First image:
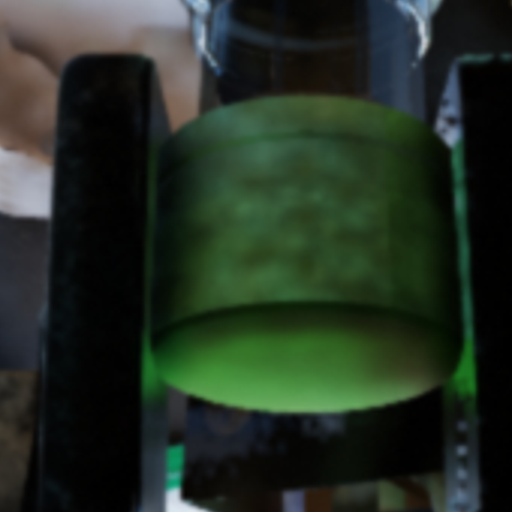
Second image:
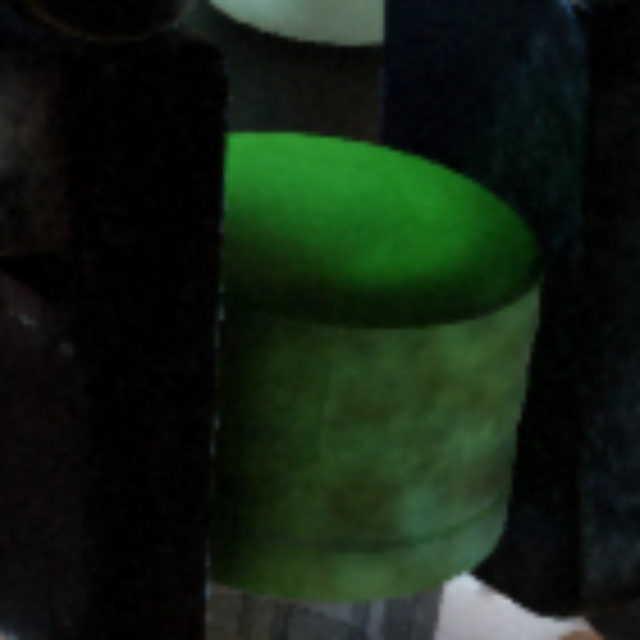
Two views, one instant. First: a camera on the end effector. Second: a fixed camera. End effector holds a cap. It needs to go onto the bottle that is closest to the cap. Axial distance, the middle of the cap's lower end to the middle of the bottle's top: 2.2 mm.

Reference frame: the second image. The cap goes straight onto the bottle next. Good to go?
Yes. It's lined up and straight, so slide it straight on.
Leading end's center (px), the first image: [305, 172]
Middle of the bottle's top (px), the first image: [307, 150]
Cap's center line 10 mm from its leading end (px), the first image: [305, 278]
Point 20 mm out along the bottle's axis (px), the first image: [304, 367]
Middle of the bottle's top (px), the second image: [278, 523]
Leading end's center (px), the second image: [287, 489]
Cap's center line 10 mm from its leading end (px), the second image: [309, 339]
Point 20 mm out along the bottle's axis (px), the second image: [328, 219]
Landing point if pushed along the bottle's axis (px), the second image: [281, 522]
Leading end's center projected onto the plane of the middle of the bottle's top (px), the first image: [305, 150]
